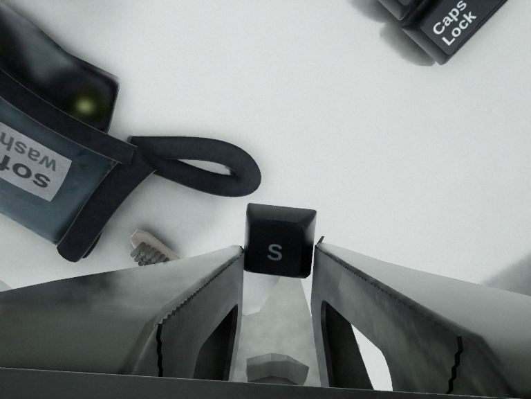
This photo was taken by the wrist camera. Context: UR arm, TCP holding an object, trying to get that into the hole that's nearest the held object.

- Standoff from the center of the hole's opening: 34.5 mm
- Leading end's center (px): (275, 276)

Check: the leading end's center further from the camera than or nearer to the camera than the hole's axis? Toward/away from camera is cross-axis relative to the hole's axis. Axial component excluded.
Further

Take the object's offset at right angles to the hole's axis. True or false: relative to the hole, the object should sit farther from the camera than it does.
False

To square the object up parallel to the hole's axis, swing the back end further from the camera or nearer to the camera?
Nearer

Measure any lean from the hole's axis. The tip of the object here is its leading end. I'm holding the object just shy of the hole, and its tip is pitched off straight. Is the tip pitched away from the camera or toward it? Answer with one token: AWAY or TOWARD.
TOWARD
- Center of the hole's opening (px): (276, 371)
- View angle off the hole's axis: 37°
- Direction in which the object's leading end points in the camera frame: [-0.07, 0.97, 0.23]
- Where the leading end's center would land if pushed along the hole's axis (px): (274, 365)

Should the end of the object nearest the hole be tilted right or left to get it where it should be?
right

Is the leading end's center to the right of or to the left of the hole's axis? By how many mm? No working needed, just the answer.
Left, 0.6 mm

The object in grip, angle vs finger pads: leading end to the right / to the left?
Left
